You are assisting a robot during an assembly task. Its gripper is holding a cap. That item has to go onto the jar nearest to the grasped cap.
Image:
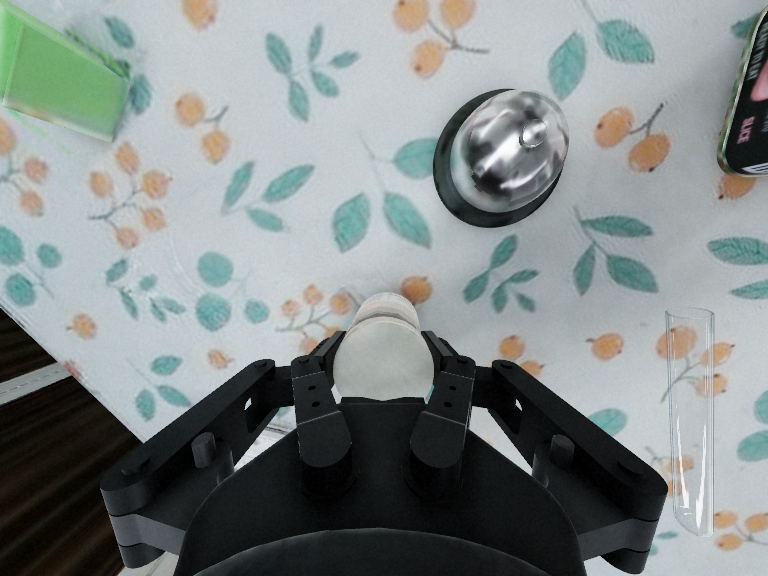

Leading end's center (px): (383, 362)
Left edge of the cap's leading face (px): (337, 355)
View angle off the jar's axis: 28 degrees
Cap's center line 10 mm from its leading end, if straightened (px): (382, 372)
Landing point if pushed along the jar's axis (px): (384, 358)
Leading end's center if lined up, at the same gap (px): (382, 352)
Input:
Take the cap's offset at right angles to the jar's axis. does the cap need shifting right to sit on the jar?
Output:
no
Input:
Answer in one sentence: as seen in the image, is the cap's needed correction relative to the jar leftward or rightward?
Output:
Its needed correction is leftward.
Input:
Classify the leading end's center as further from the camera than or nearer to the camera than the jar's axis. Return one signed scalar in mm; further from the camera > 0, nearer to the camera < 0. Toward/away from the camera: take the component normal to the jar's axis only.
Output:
6
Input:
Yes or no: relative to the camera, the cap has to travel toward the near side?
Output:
Yes
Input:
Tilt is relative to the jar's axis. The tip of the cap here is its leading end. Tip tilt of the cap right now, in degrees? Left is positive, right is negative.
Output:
+2°
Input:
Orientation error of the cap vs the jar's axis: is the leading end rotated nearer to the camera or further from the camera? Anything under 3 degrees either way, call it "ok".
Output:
Further
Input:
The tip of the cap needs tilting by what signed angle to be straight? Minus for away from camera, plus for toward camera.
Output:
+8°
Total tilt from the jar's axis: 8 degrees
